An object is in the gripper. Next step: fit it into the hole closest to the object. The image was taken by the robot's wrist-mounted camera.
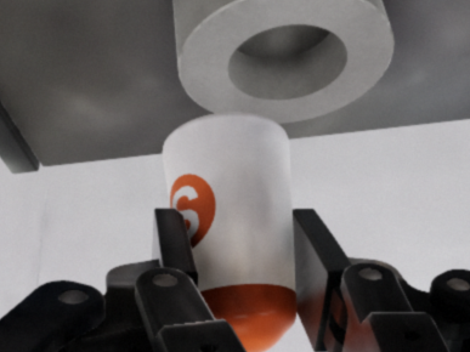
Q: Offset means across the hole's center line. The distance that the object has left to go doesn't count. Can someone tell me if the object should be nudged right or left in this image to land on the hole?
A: It should be nudged right.
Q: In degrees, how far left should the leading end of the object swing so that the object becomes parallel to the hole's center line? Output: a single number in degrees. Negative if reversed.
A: 0
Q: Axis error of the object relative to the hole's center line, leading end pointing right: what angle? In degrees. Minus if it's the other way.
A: 0
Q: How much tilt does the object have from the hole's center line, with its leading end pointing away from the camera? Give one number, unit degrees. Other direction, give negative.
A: -1
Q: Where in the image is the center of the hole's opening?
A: (288,65)
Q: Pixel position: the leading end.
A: (225,143)
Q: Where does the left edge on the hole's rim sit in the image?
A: (228,73)
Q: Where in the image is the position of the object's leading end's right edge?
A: (287,135)
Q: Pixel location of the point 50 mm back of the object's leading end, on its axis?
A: (240,317)
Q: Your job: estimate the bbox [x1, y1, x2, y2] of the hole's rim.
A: [227, 24, 347, 100]
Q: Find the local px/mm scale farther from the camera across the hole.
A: 2.0
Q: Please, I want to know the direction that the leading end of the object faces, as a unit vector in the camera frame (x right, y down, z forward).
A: [-0.01, -0.88, 0.48]
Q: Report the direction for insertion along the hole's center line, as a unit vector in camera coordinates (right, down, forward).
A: [-0.01, -0.87, 0.50]
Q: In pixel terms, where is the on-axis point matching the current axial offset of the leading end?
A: (300,131)
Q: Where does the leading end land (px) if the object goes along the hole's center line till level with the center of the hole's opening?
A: (217,76)
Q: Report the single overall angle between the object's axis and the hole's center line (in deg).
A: 1°
